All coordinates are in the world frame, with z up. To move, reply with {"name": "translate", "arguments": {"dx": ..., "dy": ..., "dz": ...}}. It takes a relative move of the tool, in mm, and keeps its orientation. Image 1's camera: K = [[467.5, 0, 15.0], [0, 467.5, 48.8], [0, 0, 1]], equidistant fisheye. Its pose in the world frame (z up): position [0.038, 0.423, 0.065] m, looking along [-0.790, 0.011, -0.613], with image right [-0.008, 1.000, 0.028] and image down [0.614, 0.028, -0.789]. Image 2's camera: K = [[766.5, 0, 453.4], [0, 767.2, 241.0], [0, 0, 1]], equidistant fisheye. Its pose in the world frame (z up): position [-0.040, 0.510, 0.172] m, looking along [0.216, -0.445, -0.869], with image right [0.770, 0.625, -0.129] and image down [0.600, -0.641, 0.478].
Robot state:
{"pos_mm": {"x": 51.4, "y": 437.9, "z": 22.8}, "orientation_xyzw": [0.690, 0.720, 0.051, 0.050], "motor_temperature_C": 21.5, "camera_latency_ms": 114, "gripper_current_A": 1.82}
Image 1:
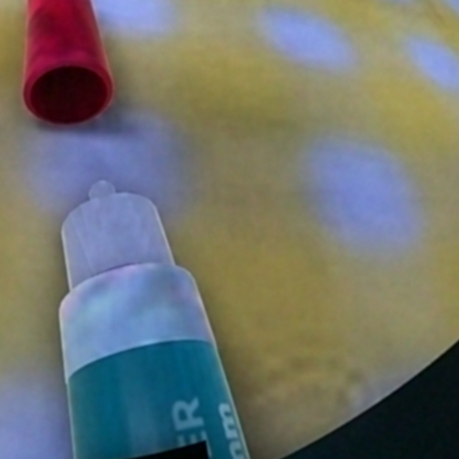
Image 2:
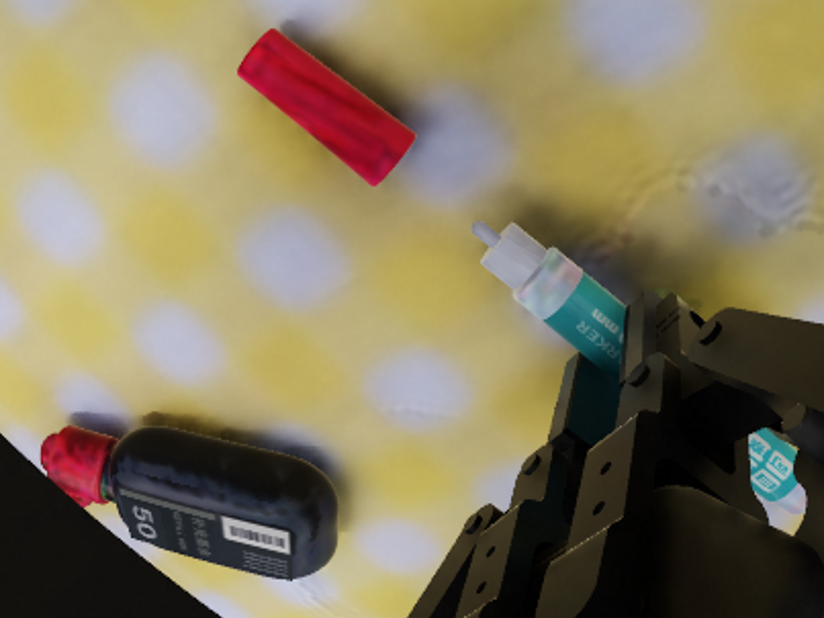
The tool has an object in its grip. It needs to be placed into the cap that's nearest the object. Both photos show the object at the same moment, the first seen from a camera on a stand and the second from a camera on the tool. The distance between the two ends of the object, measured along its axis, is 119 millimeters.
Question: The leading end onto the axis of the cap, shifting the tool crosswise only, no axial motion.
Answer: {"name": "translate", "arguments": {"dx": 0.0, "dy": -2.2, "dz": -4.9}}
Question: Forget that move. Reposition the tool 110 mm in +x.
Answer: {"name": "translate", "arguments": {"dx": 110.0, "dy": 0.0, "dz": 0.0}}
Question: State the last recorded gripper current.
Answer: 1.82 A
